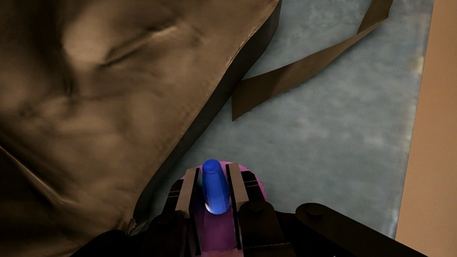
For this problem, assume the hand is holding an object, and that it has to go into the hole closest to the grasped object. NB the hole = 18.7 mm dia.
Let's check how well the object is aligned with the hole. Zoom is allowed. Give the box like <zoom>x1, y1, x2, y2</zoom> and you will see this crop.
<zoom>170, 157, 270, 257</zoom>
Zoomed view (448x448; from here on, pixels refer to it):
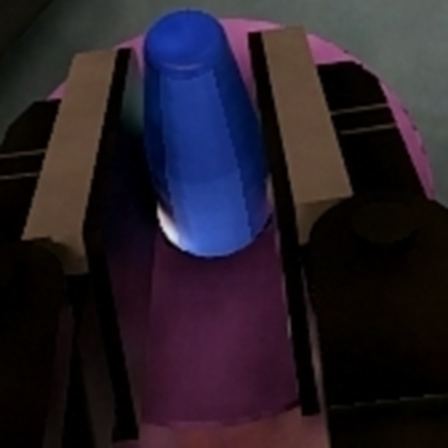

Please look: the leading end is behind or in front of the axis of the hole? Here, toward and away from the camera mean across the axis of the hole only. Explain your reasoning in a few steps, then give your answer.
Leading end at (214, 204), hole at (211, 188)
Gap along the axis ≈ 2.6 mm
Pushed straight in, it lands at (216, 214)
Its miss has a component of 27.3 px toward the viewer
Scale that way ≈ 6.92 px/mm
Offset = 27.3 / 6.92 = 3.9 mm
So: in front

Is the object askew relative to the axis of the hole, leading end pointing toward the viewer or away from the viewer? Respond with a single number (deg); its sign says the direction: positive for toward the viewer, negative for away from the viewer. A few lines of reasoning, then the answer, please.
If it were straight, the object would be seen about 30° from end-on
It's seen about 31° from end-on
Its tail end leans 31 - 30 = 1° away from the viewer, so its leading end points toward the viewer
So: 1

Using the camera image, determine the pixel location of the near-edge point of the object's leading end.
(225, 257)

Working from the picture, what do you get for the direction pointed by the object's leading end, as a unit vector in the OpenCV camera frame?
[0.07, 0.75, 0.66]

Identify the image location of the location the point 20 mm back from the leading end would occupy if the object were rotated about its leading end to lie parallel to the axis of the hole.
(197, 113)
